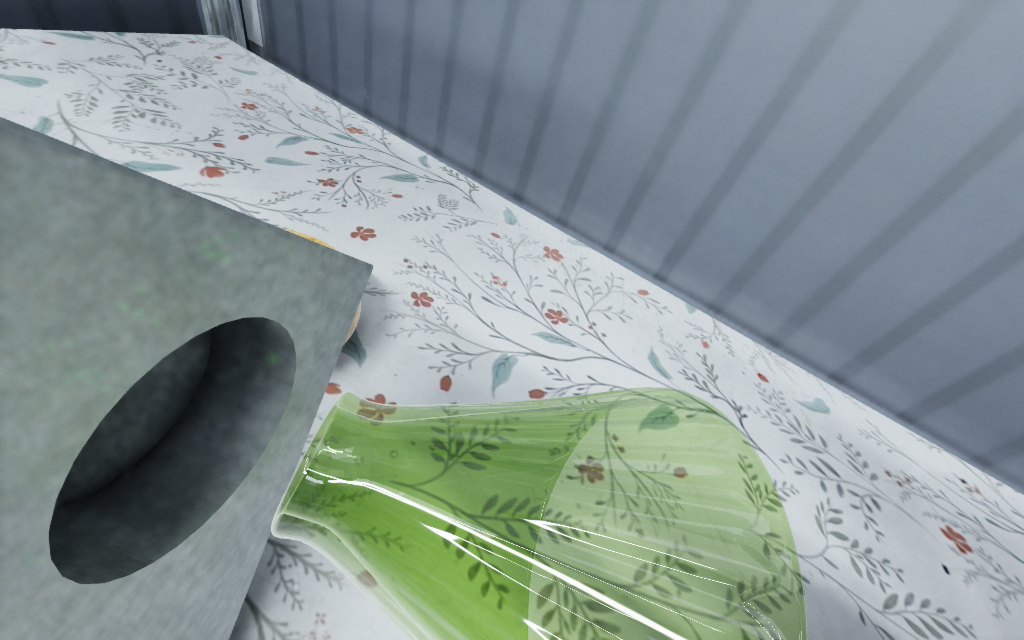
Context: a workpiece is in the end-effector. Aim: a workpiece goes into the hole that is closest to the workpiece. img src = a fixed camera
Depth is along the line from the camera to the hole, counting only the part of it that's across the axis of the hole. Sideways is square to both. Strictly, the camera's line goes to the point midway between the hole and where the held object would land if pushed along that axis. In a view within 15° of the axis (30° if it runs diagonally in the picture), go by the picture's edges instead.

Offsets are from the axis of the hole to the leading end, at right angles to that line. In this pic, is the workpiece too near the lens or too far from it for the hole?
Too far
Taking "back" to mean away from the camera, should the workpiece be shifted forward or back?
forward
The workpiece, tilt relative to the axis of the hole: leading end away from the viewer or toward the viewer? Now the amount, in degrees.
14° toward
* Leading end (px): [309, 455]
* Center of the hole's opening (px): [210, 436]
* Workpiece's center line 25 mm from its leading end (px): [418, 493]
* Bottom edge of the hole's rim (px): [104, 583]
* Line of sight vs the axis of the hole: 61°
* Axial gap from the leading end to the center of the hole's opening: 8 mm
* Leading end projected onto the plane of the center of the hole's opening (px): [275, 442]
